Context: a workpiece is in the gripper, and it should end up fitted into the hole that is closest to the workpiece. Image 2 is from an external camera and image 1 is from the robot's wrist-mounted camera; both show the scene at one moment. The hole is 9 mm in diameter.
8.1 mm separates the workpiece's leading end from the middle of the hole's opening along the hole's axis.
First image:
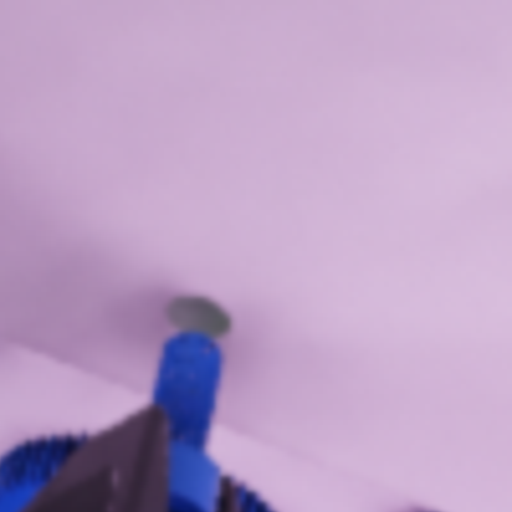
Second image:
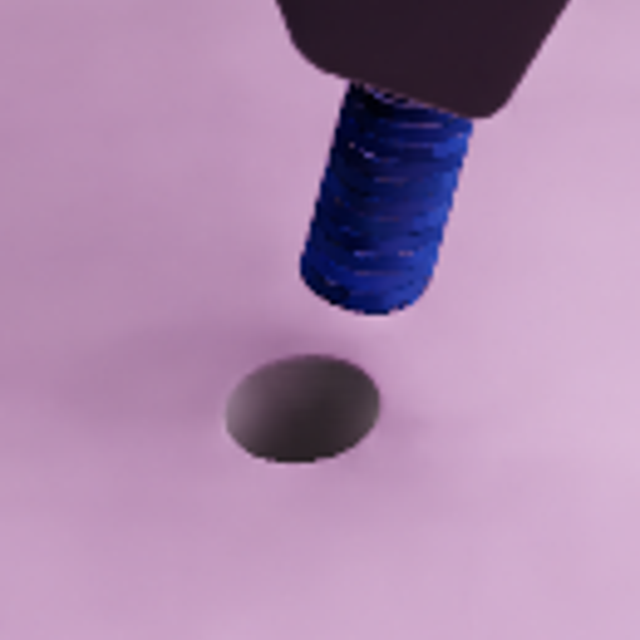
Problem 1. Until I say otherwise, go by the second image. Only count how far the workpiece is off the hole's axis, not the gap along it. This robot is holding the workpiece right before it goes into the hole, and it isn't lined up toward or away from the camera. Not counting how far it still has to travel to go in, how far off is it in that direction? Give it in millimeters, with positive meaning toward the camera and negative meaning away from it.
-1.5 mm
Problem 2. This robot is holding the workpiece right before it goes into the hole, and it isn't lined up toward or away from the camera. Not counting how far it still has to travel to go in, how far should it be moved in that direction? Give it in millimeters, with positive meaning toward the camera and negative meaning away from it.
+1.5 mm
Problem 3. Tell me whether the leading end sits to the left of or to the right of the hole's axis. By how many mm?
2.7 mm right
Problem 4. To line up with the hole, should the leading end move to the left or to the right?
Left
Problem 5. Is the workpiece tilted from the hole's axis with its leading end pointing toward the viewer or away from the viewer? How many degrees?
1° toward
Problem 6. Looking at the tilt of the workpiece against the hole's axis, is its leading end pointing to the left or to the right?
Left
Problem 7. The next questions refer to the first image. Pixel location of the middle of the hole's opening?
[197, 319]
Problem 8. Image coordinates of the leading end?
[193, 353]
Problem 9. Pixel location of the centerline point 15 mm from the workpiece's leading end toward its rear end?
[176, 439]
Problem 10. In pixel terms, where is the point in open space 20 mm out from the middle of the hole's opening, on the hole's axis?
[160, 434]
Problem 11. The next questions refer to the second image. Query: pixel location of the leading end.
[364, 276]
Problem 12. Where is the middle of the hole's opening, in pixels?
[303, 404]
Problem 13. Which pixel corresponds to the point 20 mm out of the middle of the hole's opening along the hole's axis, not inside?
[335, 122]
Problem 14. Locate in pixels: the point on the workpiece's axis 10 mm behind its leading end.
[403, 136]
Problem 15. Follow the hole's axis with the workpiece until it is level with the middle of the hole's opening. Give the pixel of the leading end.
[351, 386]
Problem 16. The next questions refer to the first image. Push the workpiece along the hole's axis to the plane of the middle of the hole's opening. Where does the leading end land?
[207, 308]
